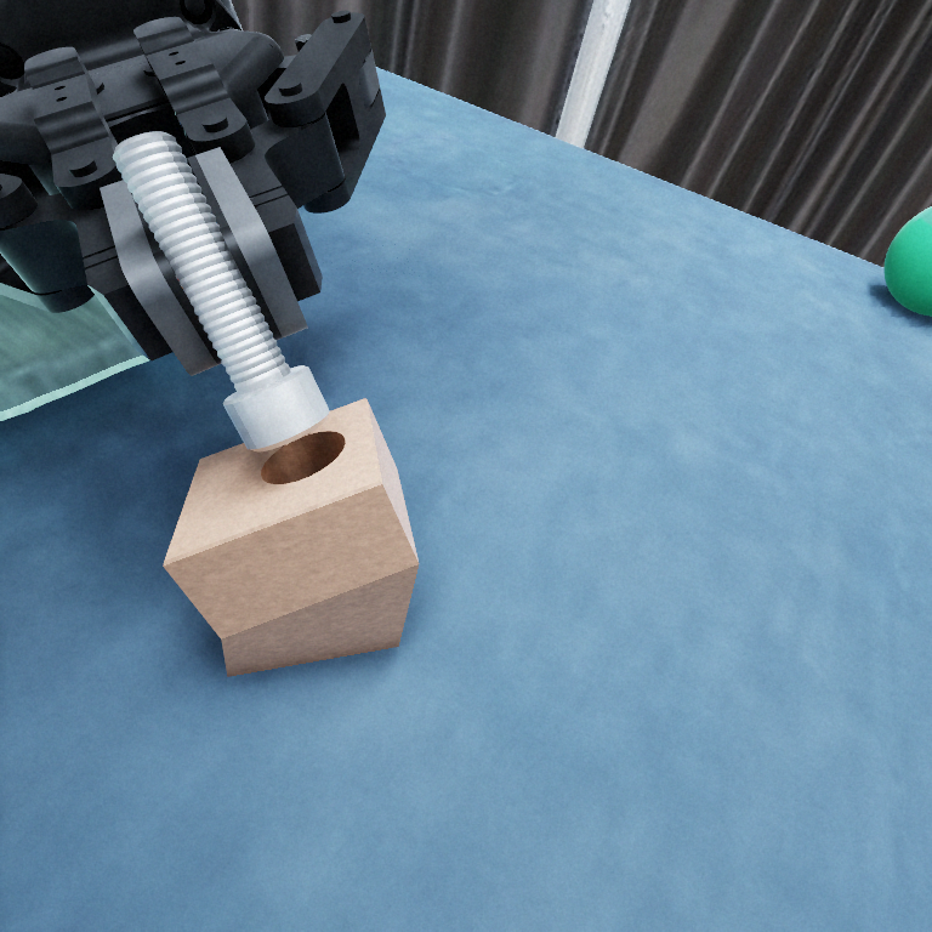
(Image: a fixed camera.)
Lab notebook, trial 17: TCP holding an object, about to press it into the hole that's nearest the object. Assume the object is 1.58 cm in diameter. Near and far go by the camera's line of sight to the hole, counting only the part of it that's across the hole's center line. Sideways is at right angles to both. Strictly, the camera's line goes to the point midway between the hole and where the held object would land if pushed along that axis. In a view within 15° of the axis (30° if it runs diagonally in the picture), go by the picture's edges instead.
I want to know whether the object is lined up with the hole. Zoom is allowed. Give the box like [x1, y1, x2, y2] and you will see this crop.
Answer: [60, 0, 550, 490]
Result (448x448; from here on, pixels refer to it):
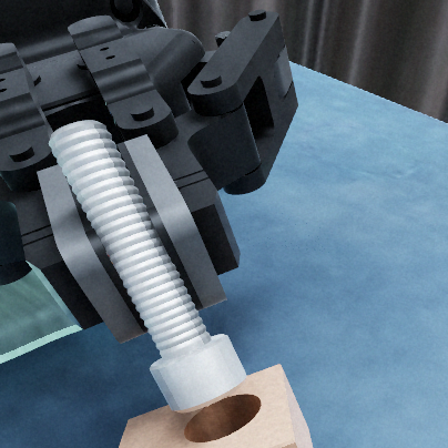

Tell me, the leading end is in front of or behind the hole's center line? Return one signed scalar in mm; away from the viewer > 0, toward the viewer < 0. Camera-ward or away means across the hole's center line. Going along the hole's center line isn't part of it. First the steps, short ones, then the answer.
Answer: Leading end at (211, 396), hole at (222, 417)
Gap along the axis ≈ 6.1 mm
Pushed straight in, it lands at (224, 420)
Its miss has a component of 4.0 px toward the viewer
Scale that way ≈ 2.13 px/mm
Offset = 4.0 / 2.13 = 1.9 mm
Answer: -1.9

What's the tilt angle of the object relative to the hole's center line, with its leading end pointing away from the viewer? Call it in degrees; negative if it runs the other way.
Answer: -12

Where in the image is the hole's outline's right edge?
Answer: (259, 398)

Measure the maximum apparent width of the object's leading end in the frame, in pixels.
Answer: 83 px

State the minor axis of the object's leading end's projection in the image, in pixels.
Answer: 16 px

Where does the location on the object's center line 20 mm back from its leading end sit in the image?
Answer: (162, 300)

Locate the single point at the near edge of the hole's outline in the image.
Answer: (231, 433)

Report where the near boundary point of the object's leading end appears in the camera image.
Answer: (215, 403)

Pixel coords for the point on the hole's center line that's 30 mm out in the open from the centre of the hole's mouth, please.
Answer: (150, 280)

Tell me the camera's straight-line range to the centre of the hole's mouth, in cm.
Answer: 11.4 cm

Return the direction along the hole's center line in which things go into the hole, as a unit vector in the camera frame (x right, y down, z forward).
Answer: [0.28, 0.80, 0.54]

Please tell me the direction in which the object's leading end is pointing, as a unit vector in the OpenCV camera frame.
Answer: [0.35, 0.87, 0.36]
